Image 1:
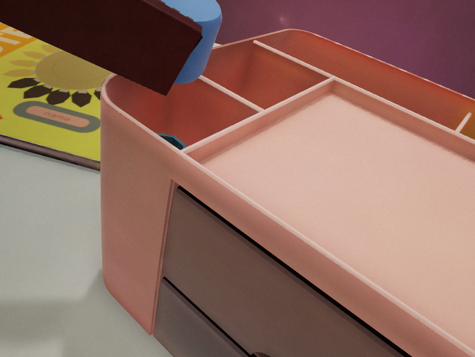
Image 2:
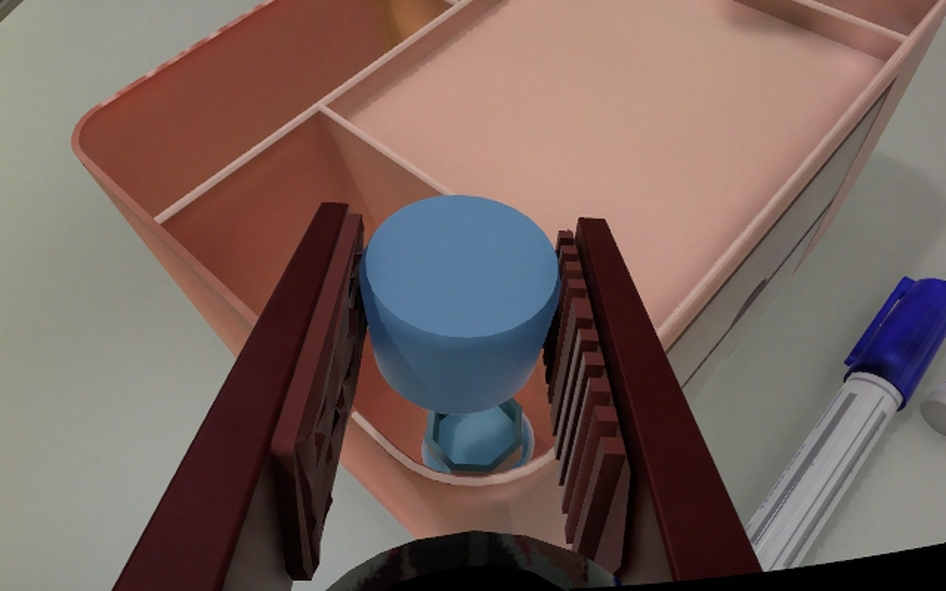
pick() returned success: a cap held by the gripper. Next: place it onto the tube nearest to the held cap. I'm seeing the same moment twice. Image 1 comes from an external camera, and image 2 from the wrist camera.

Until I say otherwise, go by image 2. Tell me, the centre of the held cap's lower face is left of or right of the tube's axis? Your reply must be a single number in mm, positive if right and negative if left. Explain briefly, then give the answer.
Bottom at [455, 348], tube at [474, 423]
Gap along the axis ≈ 33.3 mm
Pushed straight on, it lands at [471, 426]
Its miss has a component of 3.3 px left
Scale that way ≈ 4.93 px/mm
Offset = 3.3 / 4.93 = 0.7 mm
Answer: -0.7
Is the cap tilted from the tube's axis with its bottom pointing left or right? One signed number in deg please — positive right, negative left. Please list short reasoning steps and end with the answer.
Bottom at [455, 348]
20 mm back along its center line: [462, 264]
If it were straight, that would be at [441, 277]
The difference has a component of 22.9 px right
At about 7.39 px/mm, that's 22.9 / 7.39 = 3.1 mm
Its upper end leans asin(3.1 / 20) = 9° that way, so its bottom points left
Answer: -9
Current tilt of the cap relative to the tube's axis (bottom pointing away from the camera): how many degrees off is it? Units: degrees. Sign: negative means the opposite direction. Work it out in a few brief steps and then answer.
If it were straight, the cap would be seen about 29° from end-on
It's seen about 35° from end-on
Its upper end leans 35 - 29 = 6° away from the camera, so its bottom points toward the camera
Answer: -6
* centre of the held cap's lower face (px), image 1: [164, 61]
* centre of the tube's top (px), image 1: [160, 147]
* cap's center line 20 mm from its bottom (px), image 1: [176, 1]
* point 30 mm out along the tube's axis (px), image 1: [165, 72]
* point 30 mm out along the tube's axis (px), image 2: [461, 354]
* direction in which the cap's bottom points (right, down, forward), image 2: [-0.06, 0.64, 0.77]
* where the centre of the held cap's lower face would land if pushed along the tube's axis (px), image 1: [158, 146]
